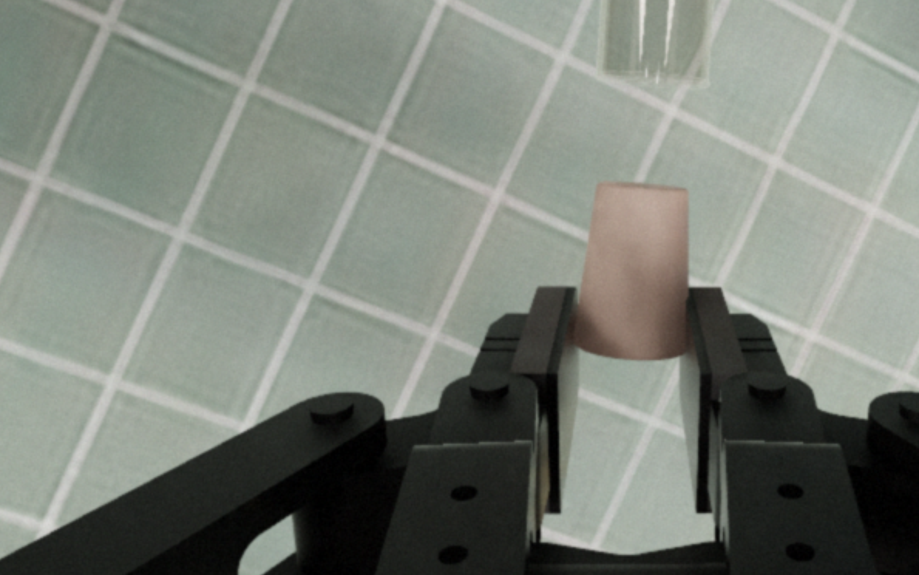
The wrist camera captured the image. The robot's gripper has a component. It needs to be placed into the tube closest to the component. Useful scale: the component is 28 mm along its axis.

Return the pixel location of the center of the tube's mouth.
(651, 83)

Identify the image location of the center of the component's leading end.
(642, 185)

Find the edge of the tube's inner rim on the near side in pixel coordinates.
(652, 81)

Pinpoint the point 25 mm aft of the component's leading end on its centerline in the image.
(631, 332)

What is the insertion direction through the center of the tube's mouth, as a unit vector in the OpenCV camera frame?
[0.07, -0.99, -0.10]

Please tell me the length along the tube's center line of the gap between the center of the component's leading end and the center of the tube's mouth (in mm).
17.0 mm

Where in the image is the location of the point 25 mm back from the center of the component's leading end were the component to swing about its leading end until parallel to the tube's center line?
(632, 331)

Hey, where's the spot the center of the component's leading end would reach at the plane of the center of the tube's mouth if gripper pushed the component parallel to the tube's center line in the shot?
(650, 82)

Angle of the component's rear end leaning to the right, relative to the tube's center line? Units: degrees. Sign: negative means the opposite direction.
0

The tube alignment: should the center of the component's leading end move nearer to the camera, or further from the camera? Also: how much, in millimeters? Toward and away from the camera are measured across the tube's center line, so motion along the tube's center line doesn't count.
Can't tell exactly from this view: probably between 8.0 mm nearer and 13.0 mm further. A closer look or another angle would help.
